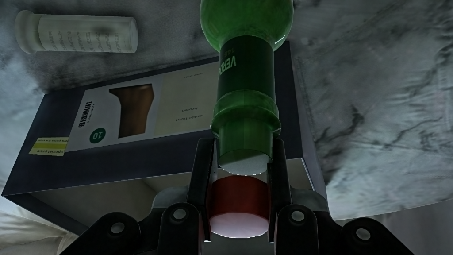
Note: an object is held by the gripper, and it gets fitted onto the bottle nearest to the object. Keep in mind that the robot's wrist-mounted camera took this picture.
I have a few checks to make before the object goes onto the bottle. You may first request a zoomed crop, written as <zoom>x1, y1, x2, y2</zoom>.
<zoom>180, 120, 290, 230</zoom>
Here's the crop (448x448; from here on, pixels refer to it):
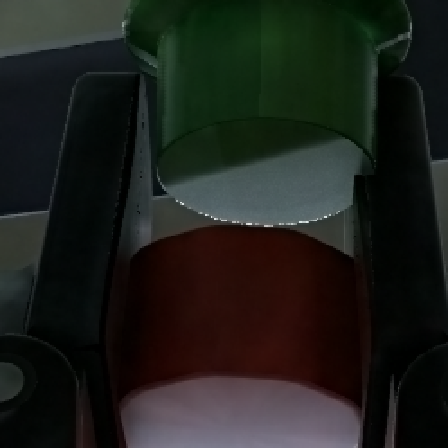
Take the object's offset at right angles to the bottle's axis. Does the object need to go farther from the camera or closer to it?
Closer to the camera, by 10 mm.
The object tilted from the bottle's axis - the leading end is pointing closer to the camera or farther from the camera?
farther
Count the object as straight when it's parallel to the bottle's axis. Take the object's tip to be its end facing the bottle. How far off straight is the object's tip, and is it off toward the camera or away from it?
5°, away from the camera
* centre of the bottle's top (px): (265,175)
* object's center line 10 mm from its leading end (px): (240,385)
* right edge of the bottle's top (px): (378,178)
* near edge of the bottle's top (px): (267,117)
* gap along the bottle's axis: 0.7 cm
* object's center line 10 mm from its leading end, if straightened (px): (240,389)
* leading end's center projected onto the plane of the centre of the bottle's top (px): (244,225)
